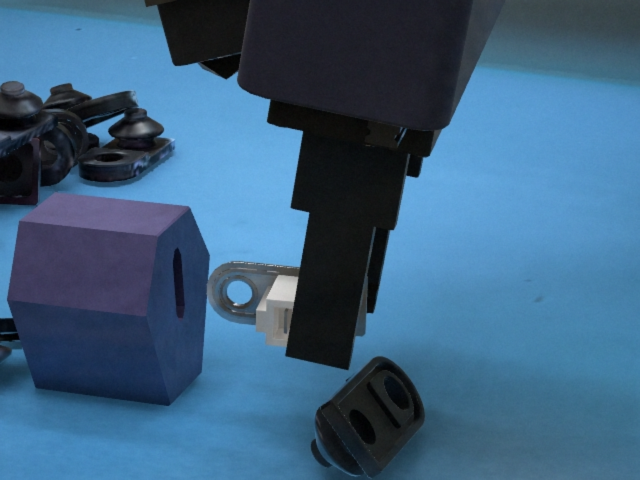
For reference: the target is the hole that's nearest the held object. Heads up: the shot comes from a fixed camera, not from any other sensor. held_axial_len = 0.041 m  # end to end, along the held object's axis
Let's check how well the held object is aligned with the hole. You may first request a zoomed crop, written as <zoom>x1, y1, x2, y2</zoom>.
<zoom>100, 130, 420, 450</zoom>
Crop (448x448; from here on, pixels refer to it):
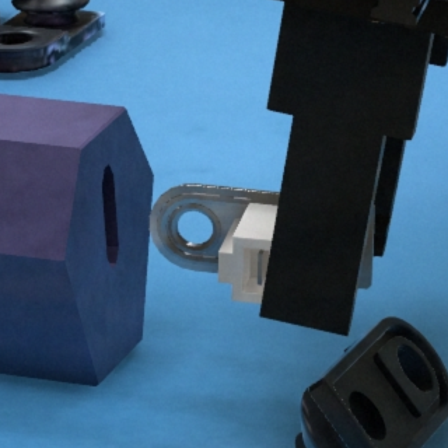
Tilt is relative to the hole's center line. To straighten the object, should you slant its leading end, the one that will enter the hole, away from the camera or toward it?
away
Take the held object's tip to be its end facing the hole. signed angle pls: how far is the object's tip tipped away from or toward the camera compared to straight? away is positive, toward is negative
-11°
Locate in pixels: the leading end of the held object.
(149, 222)
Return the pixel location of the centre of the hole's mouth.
(110, 216)
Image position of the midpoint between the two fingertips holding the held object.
(324, 278)
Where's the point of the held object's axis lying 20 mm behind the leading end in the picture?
(258, 234)
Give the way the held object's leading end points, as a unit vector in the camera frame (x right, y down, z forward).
[-0.98, -0.10, 0.16]
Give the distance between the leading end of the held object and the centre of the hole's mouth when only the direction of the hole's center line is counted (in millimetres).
7.8
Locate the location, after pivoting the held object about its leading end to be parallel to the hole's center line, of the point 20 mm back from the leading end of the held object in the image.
(252, 234)
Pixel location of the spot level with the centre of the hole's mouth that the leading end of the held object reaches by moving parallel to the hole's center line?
(110, 218)
